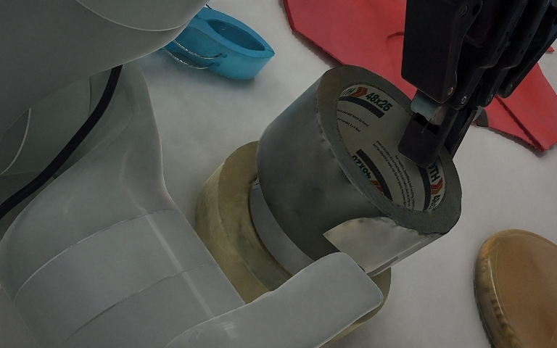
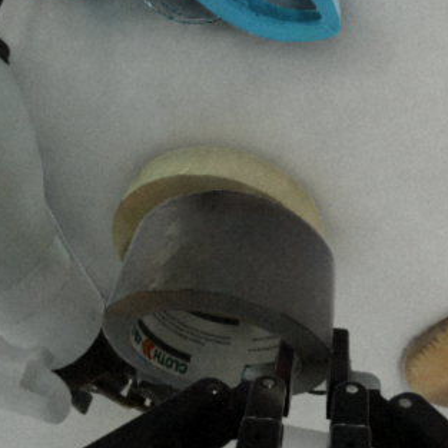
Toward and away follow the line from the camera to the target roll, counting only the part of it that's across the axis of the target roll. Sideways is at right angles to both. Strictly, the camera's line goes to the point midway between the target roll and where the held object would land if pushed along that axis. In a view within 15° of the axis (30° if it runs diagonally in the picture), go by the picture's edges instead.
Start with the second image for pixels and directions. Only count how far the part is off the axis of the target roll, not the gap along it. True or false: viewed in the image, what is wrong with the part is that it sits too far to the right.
True
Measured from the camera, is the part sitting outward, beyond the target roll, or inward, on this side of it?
Inward
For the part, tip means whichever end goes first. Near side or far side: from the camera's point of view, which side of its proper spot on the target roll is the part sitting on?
Near side
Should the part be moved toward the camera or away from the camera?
away from the camera
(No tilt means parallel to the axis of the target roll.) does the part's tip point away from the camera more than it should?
no
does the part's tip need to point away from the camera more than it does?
yes
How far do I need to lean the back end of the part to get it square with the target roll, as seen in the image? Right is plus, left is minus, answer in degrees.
-2°
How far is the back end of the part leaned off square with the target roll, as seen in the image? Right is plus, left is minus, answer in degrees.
2°
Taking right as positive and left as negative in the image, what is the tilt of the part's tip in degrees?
-2°
